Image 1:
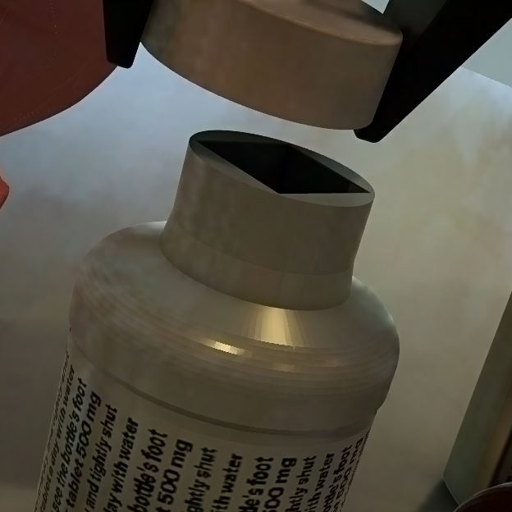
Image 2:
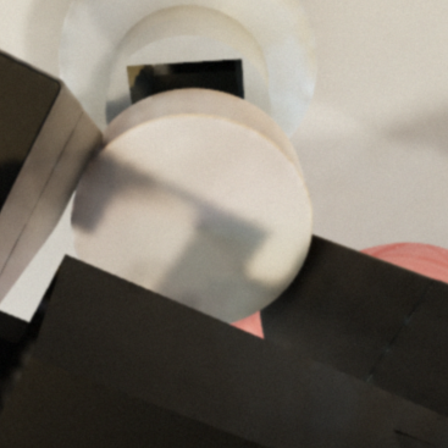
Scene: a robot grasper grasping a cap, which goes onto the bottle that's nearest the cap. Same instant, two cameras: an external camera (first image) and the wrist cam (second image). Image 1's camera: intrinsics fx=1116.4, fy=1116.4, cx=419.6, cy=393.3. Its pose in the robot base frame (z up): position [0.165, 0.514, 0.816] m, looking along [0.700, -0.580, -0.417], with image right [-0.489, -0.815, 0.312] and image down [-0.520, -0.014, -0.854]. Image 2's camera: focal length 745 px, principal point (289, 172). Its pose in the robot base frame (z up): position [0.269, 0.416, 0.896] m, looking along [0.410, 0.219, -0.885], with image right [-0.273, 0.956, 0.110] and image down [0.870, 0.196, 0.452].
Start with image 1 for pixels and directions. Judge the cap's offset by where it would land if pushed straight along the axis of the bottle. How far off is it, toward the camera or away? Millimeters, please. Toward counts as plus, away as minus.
-7.3 mm

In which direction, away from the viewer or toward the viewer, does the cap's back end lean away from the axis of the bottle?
toward

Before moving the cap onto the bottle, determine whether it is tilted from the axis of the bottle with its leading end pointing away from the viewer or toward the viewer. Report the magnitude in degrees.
3 deg away
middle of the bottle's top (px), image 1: (283, 166)
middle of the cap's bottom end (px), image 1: (259, 74)
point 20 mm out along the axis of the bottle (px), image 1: (317, 46)
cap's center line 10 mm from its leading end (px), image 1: (278, 15)
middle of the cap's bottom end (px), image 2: (195, 193)
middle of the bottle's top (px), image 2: (189, 115)
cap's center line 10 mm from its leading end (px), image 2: (194, 217)
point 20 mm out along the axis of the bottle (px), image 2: (188, 162)
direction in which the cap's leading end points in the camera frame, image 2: [-0.10, -0.38, 0.92]
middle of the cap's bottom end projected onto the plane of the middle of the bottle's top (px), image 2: (195, 165)
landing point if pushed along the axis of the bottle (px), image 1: (242, 141)
